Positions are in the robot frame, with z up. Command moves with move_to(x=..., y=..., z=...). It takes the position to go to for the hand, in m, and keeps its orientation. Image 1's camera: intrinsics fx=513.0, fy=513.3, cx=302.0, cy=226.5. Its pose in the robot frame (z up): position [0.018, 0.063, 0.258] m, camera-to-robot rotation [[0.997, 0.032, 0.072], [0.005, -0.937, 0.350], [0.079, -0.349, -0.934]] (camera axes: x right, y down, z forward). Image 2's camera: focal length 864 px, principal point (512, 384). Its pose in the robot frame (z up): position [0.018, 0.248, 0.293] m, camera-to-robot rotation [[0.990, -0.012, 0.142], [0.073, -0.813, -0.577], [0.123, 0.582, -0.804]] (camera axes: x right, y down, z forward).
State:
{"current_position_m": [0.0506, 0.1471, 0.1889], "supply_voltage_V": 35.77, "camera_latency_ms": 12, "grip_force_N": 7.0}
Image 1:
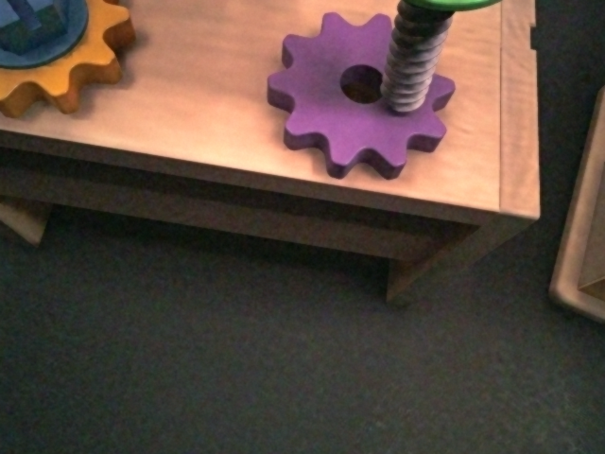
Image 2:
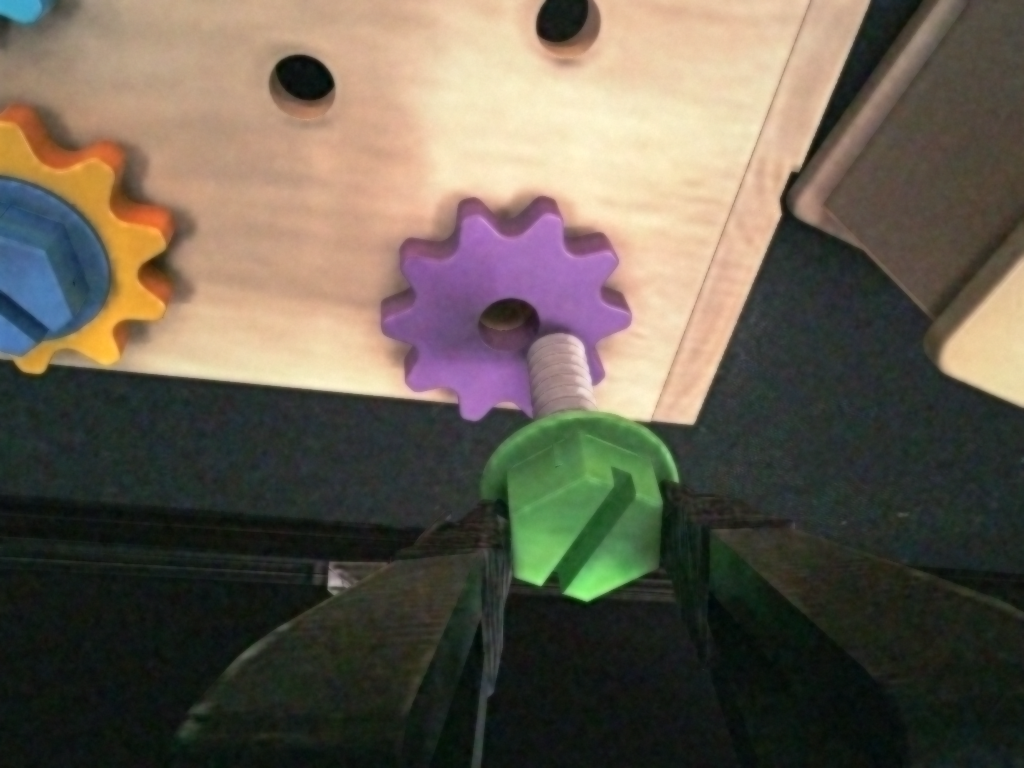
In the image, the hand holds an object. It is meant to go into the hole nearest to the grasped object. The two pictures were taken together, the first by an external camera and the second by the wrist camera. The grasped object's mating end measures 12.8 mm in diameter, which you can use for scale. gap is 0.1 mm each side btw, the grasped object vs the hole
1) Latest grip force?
7.0 N

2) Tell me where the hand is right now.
[0.0506, 0.1471, 0.1889]

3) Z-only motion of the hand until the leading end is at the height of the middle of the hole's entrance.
move_to(x=0.0506, y=0.1471, z=0.1865)
